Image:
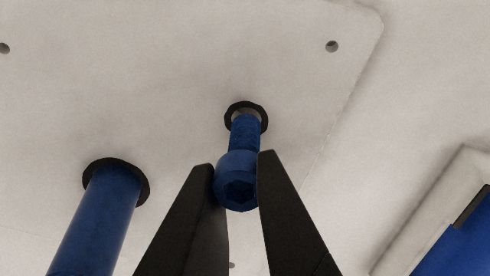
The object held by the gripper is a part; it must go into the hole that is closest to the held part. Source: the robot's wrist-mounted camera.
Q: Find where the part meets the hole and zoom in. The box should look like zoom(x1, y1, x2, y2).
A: zoom(180, 50, 330, 200)
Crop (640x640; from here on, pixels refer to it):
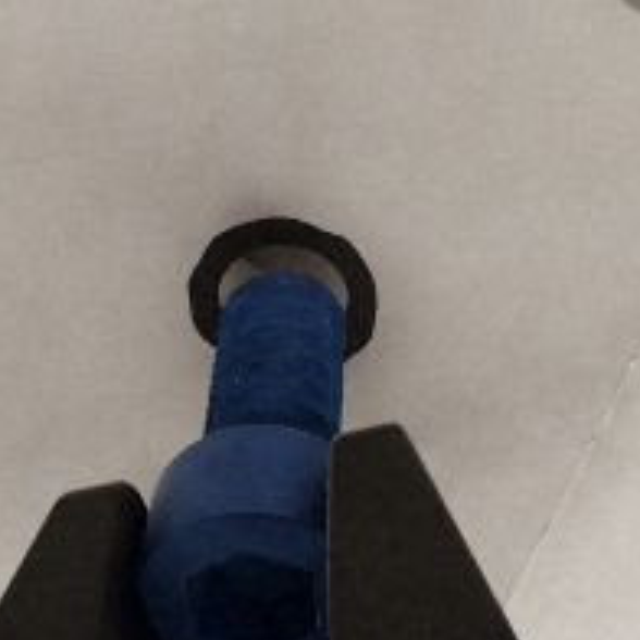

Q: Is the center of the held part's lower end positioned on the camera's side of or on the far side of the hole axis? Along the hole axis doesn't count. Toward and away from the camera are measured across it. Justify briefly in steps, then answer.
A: Leading end at (282, 320), hole at (282, 300)
Gap along the axis ≈ 4.7 mm
Pushed straight in, it lands at (285, 281)
Its miss has a component of 18.9 px towards the camera
Scale that way ≈ 12.54 px/mm
Offset = 18.9 / 12.54 = 1.5 mm
So: camera's side

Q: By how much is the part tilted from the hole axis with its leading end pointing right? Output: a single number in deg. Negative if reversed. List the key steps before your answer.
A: Leading end at (282, 320)
20 mm back along its center line: (262, 509)
If it were straight, that would be at (267, 511)
The difference has a component of 5.4 px left
At about 17.46 px/mm, that's 5.4 / 17.46 = 0.3 mm
Its back end leans asin(0.3 / 20) = 1° that way, so its leading end points right
So: 1
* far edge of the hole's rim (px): (278, 354)
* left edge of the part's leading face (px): (219, 314)
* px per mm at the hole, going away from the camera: 12.5
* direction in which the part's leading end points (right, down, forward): [0.06, -0.56, 0.82]
